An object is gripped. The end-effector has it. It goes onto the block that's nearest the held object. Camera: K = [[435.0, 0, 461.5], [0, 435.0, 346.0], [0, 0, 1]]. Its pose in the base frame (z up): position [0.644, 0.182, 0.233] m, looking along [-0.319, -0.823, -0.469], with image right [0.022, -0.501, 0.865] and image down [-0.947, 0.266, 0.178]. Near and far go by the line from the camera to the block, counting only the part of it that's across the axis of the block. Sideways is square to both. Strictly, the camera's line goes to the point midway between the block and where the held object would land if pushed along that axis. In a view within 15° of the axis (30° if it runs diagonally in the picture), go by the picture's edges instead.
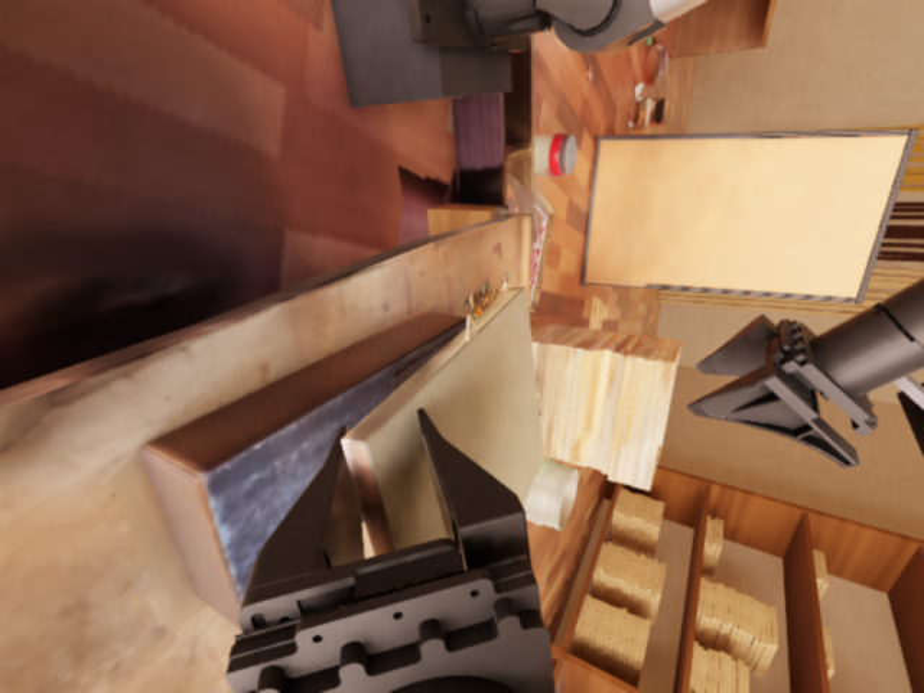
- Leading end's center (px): (473, 449)
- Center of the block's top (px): (386, 436)
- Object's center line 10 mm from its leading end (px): (487, 451)
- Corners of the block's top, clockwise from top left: (193, 478), (469, 314), (471, 417), (247, 639)
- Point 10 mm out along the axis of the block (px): (397, 440)
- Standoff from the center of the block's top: 0.0540 m
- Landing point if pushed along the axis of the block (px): (408, 428)
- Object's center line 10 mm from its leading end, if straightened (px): (487, 454)
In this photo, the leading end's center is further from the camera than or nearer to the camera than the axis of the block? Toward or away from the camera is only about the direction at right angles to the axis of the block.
Further
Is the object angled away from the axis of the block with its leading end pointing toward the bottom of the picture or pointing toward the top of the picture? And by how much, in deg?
10° down
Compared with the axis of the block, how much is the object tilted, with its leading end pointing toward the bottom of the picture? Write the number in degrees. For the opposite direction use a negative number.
10
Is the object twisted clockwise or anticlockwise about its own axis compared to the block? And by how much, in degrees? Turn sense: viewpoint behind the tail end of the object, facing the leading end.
1° anticlockwise
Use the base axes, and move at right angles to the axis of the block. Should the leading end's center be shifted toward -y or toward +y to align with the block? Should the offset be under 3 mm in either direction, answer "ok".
+y
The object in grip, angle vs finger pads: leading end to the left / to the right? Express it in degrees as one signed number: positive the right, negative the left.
-55
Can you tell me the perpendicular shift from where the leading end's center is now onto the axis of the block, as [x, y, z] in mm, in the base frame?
[5.7, 24.8, 0.0]
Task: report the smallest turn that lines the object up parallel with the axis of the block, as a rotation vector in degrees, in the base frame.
[-6, -8, 0]
